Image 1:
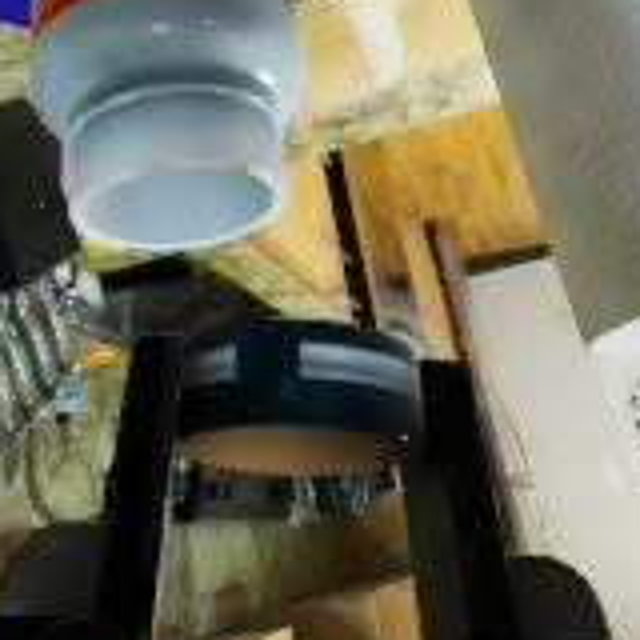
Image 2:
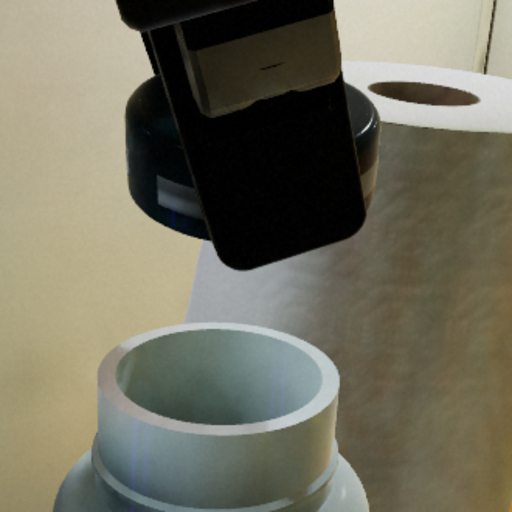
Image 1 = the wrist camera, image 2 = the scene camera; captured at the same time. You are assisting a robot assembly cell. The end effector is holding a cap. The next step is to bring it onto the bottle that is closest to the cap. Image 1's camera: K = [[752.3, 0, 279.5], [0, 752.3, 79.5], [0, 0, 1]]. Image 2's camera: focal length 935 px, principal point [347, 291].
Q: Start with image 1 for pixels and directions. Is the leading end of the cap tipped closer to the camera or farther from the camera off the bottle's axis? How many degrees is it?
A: farther, 5°

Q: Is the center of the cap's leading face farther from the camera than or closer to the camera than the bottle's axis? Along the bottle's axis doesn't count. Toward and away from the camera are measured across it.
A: farther

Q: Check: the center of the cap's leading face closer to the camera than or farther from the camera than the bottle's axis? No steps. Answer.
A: farther
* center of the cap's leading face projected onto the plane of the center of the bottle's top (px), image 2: [245, 323]
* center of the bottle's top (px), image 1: [182, 209]

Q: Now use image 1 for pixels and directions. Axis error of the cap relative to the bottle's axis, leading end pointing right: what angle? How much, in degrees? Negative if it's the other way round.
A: 10

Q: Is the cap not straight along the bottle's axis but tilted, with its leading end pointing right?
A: yes
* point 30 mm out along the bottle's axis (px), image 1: [197, 400]
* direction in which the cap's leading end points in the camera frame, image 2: [-0.09, 0.83, 0.55]
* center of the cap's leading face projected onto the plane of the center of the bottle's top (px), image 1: [276, 218]
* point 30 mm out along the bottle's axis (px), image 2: [229, 180]
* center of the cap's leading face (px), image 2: [252, 184]
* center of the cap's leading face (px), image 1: [296, 358]
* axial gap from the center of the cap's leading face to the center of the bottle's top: 24 mm
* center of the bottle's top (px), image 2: [220, 372]

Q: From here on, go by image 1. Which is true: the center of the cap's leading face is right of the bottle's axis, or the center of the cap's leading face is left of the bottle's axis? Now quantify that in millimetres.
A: right, 16 mm

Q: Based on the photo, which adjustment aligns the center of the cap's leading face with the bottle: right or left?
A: left
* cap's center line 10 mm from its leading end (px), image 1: [295, 425]
